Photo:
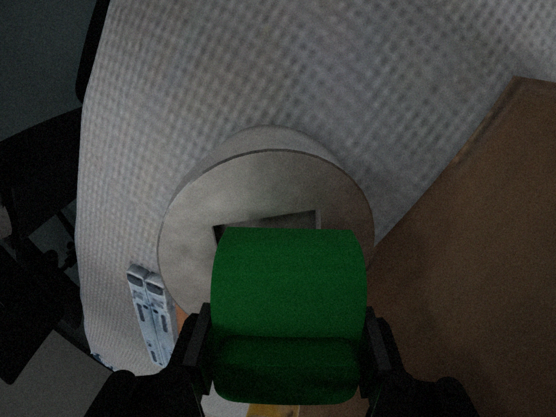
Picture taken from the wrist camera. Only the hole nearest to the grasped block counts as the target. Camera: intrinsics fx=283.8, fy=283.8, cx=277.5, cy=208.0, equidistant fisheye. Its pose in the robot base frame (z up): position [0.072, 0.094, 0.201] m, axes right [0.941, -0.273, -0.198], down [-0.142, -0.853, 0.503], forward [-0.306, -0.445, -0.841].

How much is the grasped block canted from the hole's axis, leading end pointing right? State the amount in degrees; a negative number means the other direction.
11
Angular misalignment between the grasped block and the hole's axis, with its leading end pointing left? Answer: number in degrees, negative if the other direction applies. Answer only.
-11
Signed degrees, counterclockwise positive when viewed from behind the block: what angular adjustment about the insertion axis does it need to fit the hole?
+6
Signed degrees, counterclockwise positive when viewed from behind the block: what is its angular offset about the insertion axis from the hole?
-6
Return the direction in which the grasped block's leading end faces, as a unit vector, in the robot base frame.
[-0.22, -0.18, -0.96]
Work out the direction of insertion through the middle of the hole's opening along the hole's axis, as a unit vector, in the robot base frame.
[-0.40, 0.00, -0.92]
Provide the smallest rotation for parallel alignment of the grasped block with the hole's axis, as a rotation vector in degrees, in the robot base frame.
[10, 11, -4]
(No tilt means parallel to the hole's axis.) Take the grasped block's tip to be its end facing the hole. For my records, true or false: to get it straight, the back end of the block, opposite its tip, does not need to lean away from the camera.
False
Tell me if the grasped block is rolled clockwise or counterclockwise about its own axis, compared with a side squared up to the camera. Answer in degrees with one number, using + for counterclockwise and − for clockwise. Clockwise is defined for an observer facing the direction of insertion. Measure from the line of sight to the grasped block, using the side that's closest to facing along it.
-2
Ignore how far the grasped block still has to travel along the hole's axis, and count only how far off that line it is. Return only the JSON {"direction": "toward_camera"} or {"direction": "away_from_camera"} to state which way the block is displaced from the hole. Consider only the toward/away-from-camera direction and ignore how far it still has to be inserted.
{"direction": "toward_camera"}
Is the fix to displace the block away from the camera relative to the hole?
Yes
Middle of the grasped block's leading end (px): [287, 283]
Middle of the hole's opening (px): [272, 262]
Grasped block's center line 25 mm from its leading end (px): [287, 312]
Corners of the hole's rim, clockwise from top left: [211, 226], [320, 208], [320, 290], [230, 307]
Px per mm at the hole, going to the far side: 1.3
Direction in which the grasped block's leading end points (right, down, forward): [0.03, -0.29, 0.96]
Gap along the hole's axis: 28.0 mm
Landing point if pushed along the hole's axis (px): [277, 254]
